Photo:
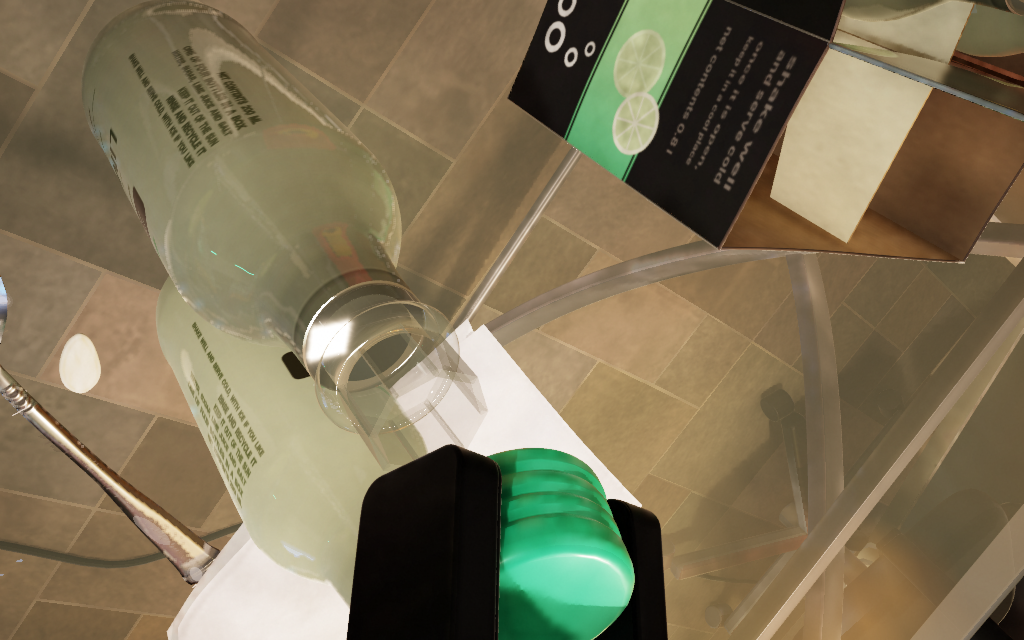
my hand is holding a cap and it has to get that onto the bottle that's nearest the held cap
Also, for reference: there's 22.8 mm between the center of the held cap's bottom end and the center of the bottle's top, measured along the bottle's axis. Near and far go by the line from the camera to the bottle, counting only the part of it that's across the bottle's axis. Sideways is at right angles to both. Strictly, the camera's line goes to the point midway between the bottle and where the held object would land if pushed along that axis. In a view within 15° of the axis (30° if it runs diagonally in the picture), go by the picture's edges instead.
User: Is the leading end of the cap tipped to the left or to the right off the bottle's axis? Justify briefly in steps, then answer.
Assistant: Leading end at (510, 509)
10 mm back along its center line: (528, 567)
If it were straight, that would be at (548, 558)
The difference has a component of 21.7 px to the left
At about 7.67 px/mm, that's 21.7 / 7.67 = 2.8 mm
Its back end leans asin(2.8 / 10) = 16° that way, so its leading end points to the right
So: Right

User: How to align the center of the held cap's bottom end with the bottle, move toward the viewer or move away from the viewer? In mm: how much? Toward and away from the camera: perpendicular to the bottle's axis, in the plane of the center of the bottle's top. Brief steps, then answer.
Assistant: Leading end at (510, 509), bottle at (430, 423)
Gap along the axis ≈ 22.8 mm
Pushed straight on, it lands at (438, 416)
Its miss has a component of 1.5 px toward the viewer
Scale that way ≈ 4.45 px/mm
Offset = 1.5 / 4.45 = 0.3 mm
So: Away, 0.3 mm

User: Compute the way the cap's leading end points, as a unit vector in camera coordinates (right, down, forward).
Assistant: [-0.23, -0.62, 0.75]

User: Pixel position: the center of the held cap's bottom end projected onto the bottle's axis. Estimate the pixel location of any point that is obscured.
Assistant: (502, 518)
